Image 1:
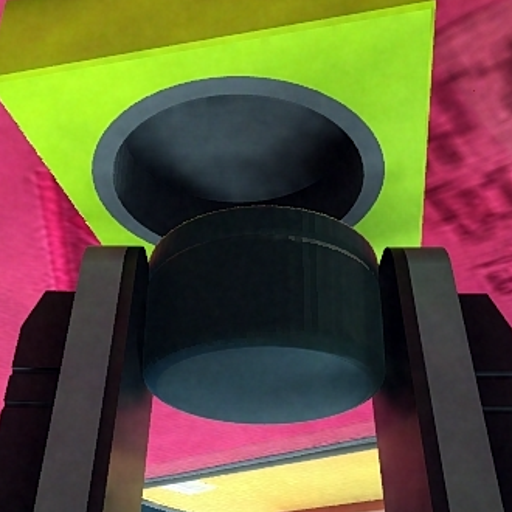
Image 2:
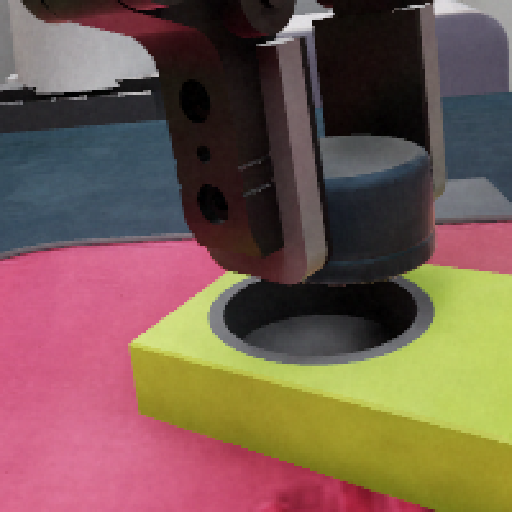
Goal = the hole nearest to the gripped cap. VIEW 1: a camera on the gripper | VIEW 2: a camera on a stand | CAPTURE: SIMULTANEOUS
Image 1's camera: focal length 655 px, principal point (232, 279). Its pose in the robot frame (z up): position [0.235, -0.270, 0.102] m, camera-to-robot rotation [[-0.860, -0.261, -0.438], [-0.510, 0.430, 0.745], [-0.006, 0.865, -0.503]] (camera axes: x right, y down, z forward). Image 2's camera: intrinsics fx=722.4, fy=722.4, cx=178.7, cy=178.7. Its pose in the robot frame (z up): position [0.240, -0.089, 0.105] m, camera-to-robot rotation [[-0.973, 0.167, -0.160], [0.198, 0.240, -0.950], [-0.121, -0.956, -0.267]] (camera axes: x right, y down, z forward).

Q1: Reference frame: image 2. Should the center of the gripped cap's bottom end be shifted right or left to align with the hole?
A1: left
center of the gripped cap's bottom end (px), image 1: (262, 271)
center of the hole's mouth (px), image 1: (238, 186)
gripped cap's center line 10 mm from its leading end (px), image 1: (262, 336)
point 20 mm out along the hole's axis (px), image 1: (237, 310)
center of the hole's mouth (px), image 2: (317, 307)
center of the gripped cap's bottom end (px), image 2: (344, 248)
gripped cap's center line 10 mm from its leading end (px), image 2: (340, 196)
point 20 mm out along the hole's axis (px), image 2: (309, 206)
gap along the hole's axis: 11.5 mm
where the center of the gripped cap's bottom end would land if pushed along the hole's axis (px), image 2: (347, 306)
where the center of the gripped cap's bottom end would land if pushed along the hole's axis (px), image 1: (261, 205)
